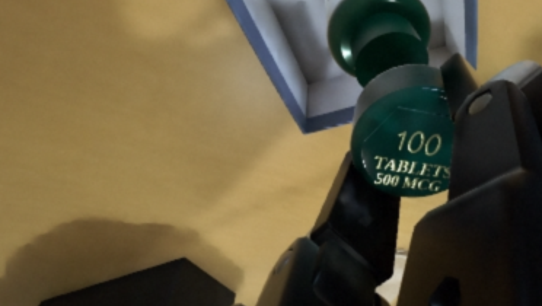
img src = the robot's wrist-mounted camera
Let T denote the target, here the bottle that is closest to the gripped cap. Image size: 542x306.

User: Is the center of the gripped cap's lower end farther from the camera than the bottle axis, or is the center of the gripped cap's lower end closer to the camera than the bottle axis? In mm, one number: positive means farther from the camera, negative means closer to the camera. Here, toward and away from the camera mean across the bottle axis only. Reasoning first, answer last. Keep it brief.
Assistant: Leading end at (412, 116), bottle at (392, 66)
Gap along the axis ≈ 26.2 mm
Pushed straight on, it lands at (395, 74)
Its miss has a component of 8.0 px farther from the camera
Scale that way ≈ 1.97 px/mm
Offset = 8.0 / 1.97 = 4.1 mm
Answer: +4.1
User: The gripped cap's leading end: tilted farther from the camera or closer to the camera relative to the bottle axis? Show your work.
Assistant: If it were straight, the gripped cap would be seen about 45° from end-on
It's seen about 34° from end-on
Its tail end leans 45 - 34 = 11° closer to the camera, so its leading end points farther from the camera
Answer: farther
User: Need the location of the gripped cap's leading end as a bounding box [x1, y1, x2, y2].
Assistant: [353, 63, 468, 161]
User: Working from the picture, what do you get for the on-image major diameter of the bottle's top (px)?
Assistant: 76 px
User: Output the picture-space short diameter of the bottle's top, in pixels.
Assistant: 62 px
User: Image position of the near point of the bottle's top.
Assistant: (380, 34)
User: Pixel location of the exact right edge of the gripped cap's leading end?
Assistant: (467, 97)
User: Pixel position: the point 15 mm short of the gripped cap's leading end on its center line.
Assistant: (418, 144)
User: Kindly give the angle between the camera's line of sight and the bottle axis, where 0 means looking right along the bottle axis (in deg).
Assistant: 35°
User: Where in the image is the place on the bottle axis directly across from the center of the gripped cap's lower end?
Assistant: (409, 108)
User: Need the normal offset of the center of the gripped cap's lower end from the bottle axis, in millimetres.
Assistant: 4.1 mm
